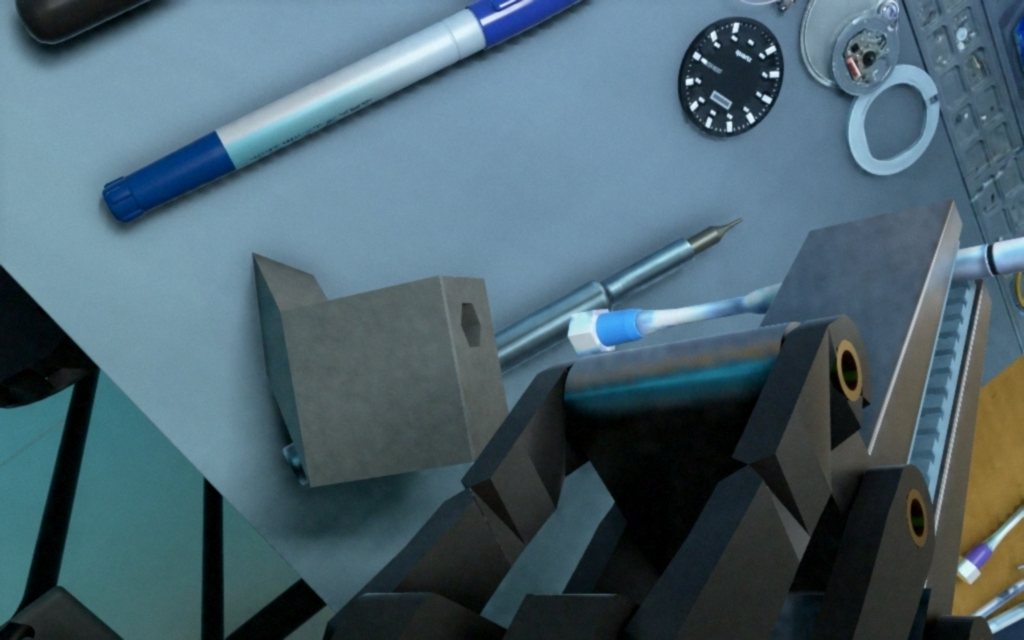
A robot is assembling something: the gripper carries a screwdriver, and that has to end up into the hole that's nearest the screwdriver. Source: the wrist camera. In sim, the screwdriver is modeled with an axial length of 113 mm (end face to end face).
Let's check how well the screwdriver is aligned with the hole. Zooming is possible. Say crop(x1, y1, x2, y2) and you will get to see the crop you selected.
crop(390, 200, 770, 580)
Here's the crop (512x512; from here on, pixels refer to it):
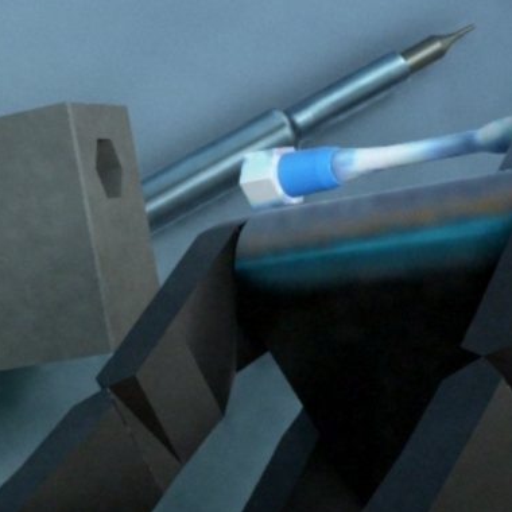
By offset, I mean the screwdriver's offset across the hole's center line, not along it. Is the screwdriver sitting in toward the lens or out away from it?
out
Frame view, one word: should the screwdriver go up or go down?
up
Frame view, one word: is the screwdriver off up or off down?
down
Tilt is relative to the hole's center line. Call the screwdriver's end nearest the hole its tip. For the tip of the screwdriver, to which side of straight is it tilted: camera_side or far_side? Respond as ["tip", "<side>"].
["tip", "far_side"]
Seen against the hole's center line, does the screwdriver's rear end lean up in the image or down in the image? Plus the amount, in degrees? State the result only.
0°
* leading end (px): (256, 181)
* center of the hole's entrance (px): (109, 168)
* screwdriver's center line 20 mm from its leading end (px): (373, 160)
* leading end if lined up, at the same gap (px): (245, 140)
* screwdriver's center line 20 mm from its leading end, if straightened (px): (388, 155)
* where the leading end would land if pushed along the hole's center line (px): (121, 207)
